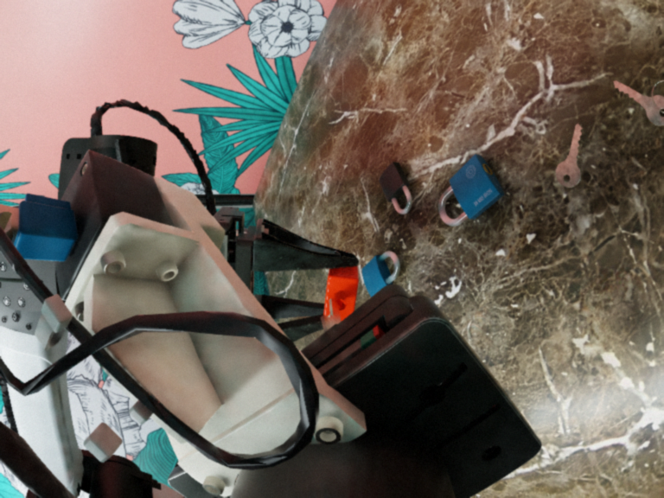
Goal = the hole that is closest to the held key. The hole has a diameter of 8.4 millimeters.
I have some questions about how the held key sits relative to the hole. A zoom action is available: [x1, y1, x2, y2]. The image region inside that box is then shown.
[280, 250, 380, 350]
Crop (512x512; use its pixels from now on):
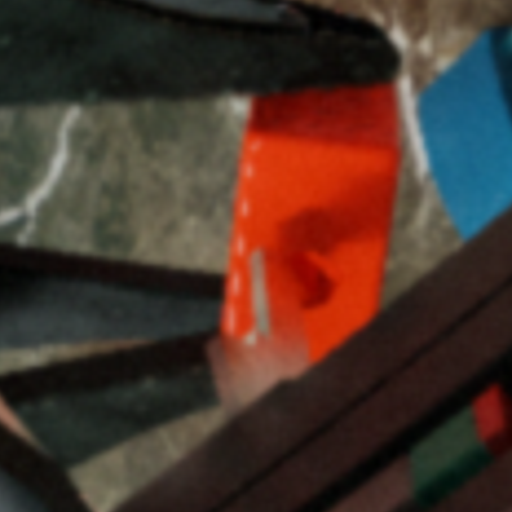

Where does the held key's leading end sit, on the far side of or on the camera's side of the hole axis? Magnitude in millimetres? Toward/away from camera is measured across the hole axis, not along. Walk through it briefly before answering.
Leading end at (273, 260), hole at (305, 280)
Gap along the axis ≈ 2.3 mm
Pushed straight in, it lands at (273, 253)
Its miss has a component of 24.3 px towards the camera
Scale that way ≈ 7.01 px/mm
Offset = 24.3 / 7.01 = 3.5 mm
Final answer: Camera's side, 3.5 mm

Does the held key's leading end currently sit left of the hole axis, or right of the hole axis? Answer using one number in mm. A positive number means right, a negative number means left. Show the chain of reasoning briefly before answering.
Leading end at (273, 260), hole at (305, 280)
Gap along the axis ≈ 2.3 mm
Pushed straight in, it lands at (273, 253)
Its miss has a component of 34.3 px left
Scale that way ≈ 7.79 px/mm
Offset = 34.3 / 7.79 = 4.4 mm
Final answer: -4.4
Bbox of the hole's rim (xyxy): [273, 251, 338, 309]
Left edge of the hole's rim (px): (273, 277)
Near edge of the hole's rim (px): (308, 251)
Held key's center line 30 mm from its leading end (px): (285, 371)
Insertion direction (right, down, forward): [0.05, -0.26, 0.96]
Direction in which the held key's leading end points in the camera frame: [-0.04, -0.25, 0.97]
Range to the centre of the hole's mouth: 20.3 cm
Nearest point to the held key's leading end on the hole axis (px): (305, 288)
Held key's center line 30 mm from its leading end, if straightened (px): (259, 375)
